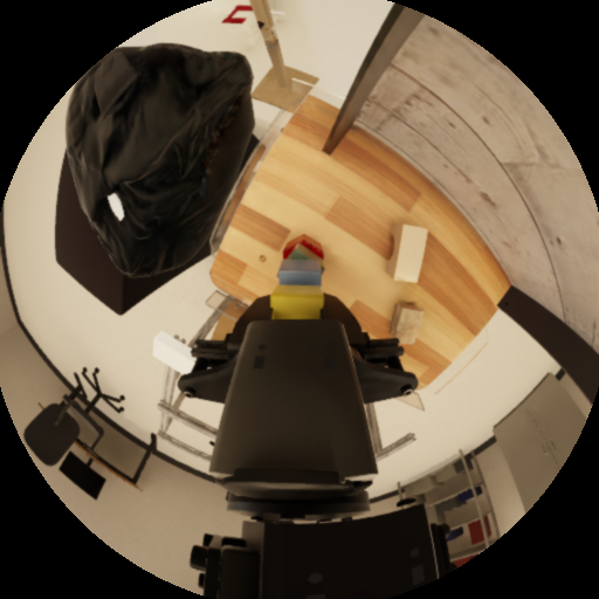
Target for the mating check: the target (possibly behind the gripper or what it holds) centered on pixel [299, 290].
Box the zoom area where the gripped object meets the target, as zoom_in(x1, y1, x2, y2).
zoom_in(230, 230, 350, 350)
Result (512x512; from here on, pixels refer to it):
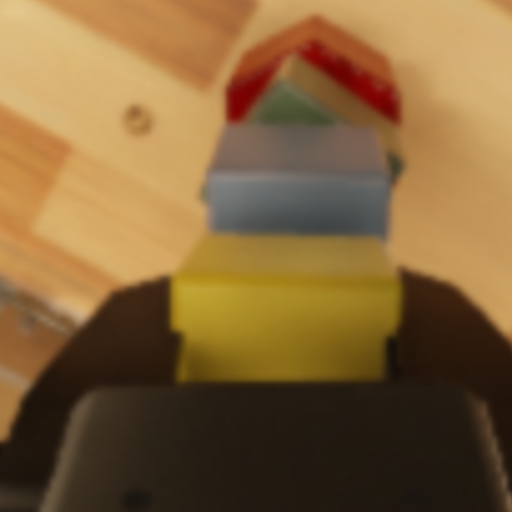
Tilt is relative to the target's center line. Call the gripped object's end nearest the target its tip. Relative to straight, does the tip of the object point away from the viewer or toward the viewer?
away
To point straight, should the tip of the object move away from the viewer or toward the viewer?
toward
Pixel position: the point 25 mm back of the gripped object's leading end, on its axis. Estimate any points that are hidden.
(282, 379)
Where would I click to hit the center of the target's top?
(297, 258)
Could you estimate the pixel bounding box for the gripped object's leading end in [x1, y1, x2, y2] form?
[196, 231, 385, 416]
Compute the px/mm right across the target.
6.3
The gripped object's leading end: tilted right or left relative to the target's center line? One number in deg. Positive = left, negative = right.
0
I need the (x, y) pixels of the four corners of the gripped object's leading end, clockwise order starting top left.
(196, 231), (385, 235), (377, 416), (198, 410)
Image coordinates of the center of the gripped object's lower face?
(289, 326)
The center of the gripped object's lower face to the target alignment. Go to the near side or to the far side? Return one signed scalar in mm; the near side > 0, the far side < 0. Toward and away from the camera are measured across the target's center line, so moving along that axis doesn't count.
8.2
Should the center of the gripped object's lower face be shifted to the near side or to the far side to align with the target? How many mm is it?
near side, 8.2 mm
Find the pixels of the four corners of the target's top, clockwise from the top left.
(203, 169), (393, 174), (384, 342), (209, 335)
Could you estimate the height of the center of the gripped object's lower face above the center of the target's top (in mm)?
7.6 mm
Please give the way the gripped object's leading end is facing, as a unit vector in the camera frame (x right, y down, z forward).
[0.03, -0.24, 0.97]
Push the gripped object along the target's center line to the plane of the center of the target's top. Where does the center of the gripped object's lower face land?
(293, 304)
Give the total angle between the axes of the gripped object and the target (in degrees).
12 deg
